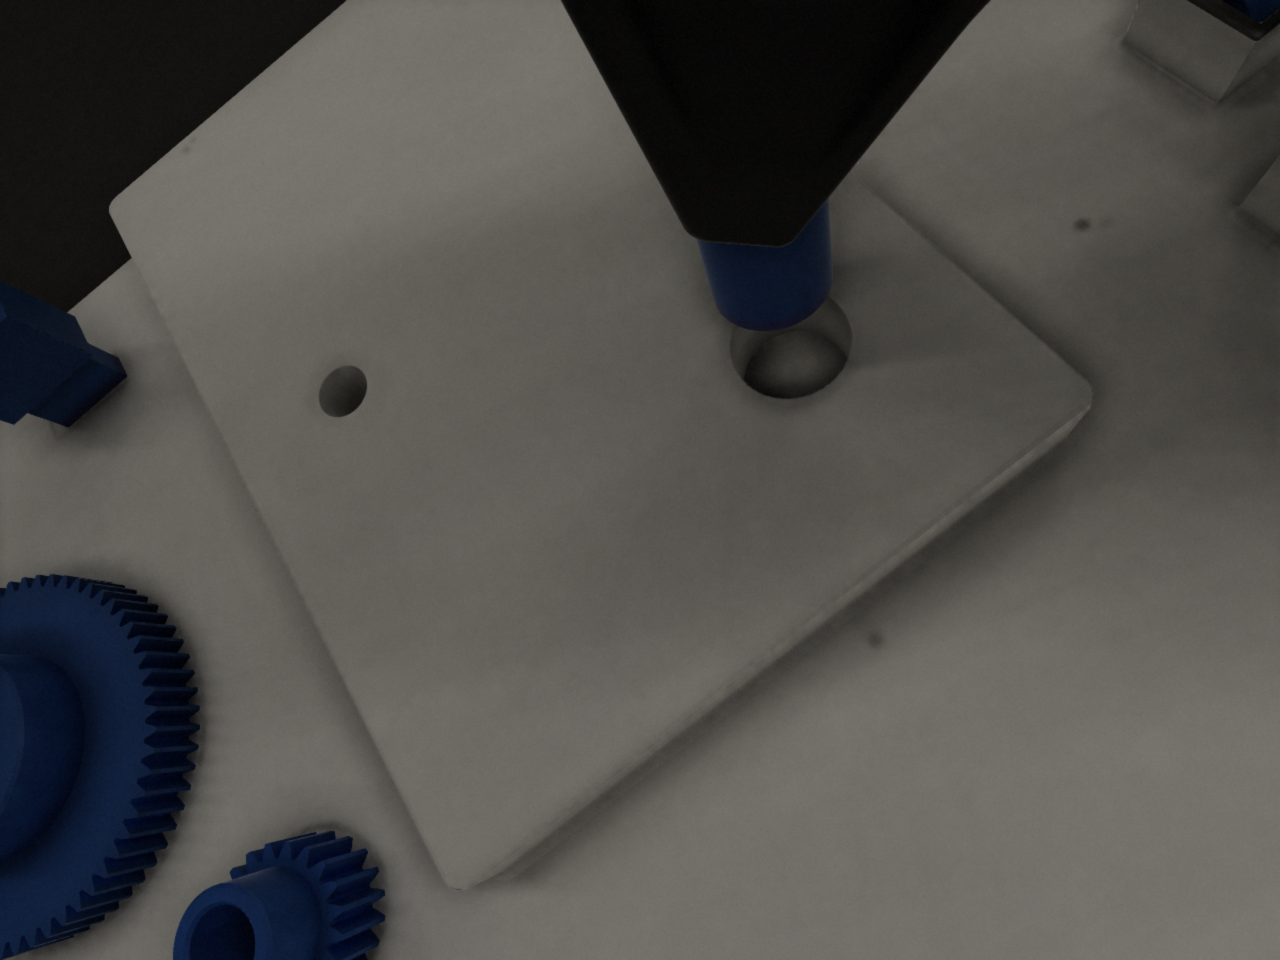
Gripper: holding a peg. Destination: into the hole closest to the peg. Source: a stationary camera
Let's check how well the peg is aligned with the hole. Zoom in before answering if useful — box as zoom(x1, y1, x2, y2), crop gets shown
zoom(620, 170, 890, 440)
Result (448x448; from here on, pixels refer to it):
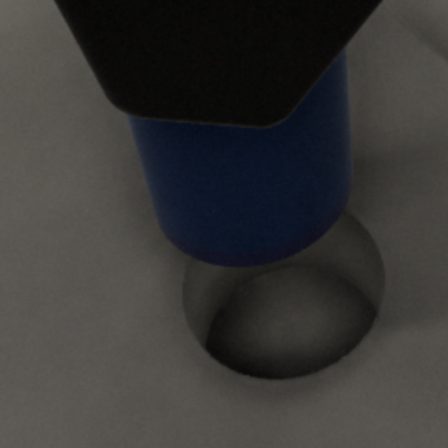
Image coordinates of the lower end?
[251, 187]
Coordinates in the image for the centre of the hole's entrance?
[281, 285]
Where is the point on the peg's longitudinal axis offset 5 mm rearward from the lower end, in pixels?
[244, 146]
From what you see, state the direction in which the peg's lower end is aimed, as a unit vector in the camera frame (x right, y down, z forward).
[0.27, 0.40, 0.88]
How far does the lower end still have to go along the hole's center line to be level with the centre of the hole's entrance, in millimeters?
8.4 mm
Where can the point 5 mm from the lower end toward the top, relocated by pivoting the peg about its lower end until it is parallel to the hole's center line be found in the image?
[244, 154]
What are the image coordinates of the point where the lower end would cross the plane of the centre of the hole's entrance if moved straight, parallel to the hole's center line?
[261, 236]
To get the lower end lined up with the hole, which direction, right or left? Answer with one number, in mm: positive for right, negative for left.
0.9
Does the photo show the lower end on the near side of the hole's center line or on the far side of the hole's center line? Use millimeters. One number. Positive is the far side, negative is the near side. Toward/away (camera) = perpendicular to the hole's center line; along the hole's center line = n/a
5.0
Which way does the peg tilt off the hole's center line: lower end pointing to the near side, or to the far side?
near side
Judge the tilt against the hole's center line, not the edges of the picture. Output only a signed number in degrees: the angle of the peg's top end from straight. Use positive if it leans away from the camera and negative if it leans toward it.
9
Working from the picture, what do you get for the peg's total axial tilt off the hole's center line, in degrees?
9°
